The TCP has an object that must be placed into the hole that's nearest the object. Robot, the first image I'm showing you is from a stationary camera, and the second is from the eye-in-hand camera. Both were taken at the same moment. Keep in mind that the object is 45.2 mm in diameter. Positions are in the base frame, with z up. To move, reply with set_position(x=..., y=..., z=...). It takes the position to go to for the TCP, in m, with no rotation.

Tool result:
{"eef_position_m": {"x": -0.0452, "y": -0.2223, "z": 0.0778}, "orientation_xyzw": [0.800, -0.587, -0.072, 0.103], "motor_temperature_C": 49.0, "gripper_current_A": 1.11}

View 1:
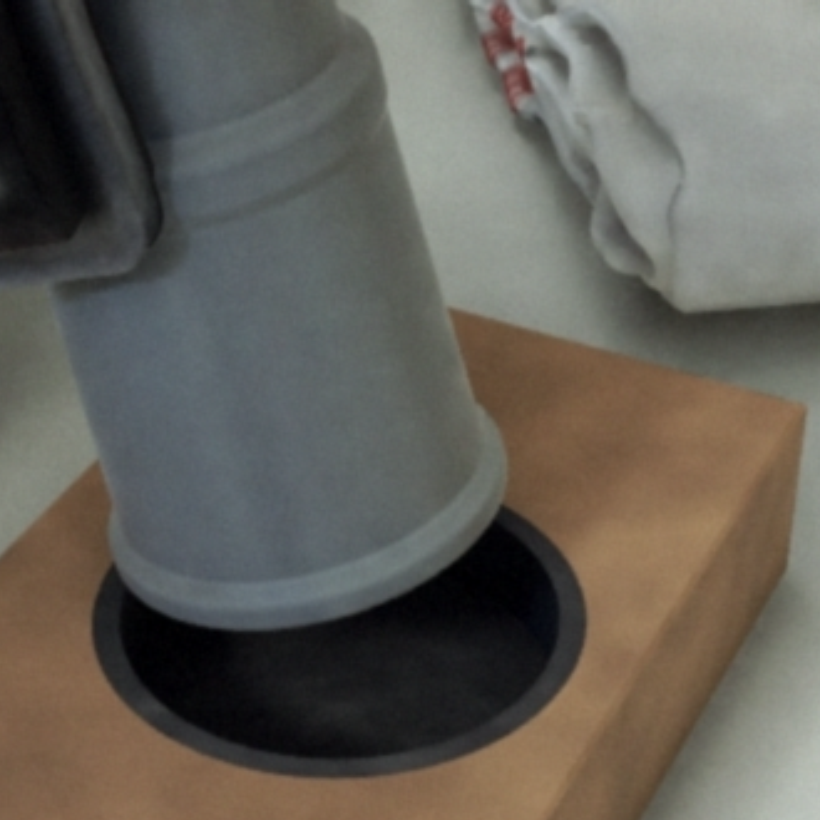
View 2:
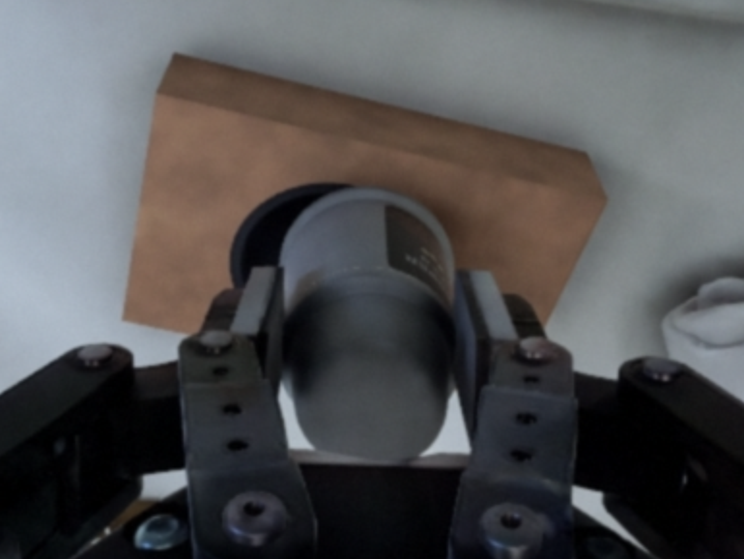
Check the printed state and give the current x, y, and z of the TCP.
{"x": -0.0452, "y": -0.2223, "z": 0.0778}
